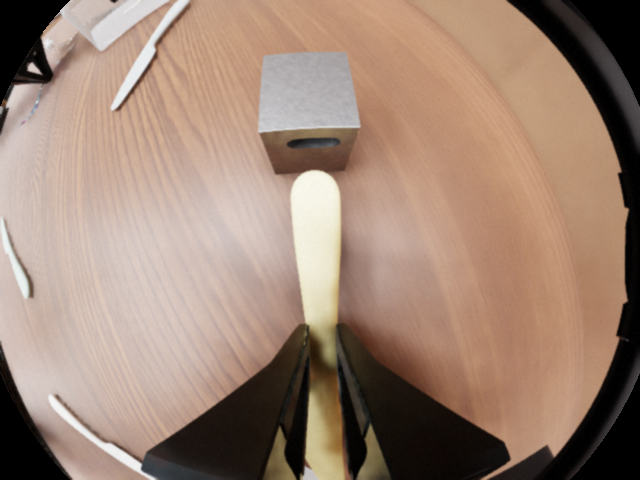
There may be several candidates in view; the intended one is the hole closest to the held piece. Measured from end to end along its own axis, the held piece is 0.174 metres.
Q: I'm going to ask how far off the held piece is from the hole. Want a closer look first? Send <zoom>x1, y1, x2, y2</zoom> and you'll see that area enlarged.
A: <zoom>210, 30, 520, 340</zoom>
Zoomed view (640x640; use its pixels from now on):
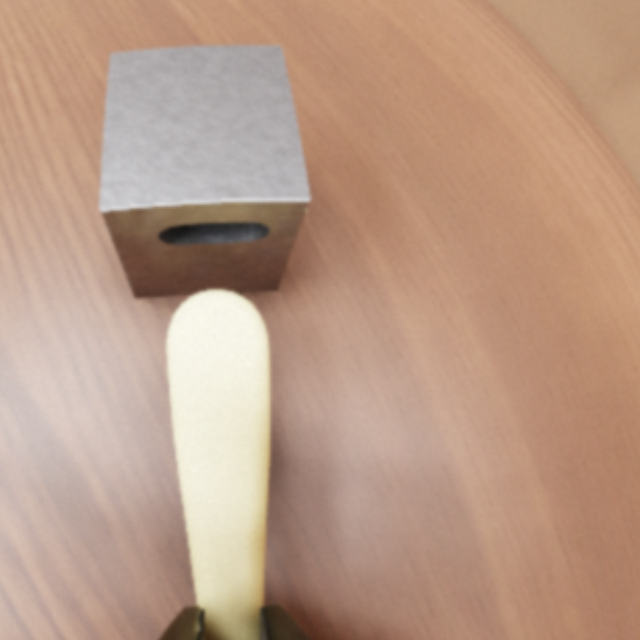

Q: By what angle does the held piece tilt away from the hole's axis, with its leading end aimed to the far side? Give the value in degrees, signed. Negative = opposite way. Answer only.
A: 4

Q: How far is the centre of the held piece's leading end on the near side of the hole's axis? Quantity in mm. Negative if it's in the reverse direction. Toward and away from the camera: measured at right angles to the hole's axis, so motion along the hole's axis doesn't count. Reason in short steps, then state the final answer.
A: Leading end at [214, 291], hole at [214, 233]
Gap along the axis ≈ 8.2 mm
Pushed straight in, it lands at [212, 259]
Its miss has a component of 26.1 px to the far side
Scale that way ≈ 2.03 px/mm
Offset = 26.1 / 2.03 = 12.9 mm
Answer: -12.9
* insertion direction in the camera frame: [-0.07, -0.99, 0.10]
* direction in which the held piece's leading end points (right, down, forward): [-0.06, -0.98, 0.16]
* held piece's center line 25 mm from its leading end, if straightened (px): [221, 399]
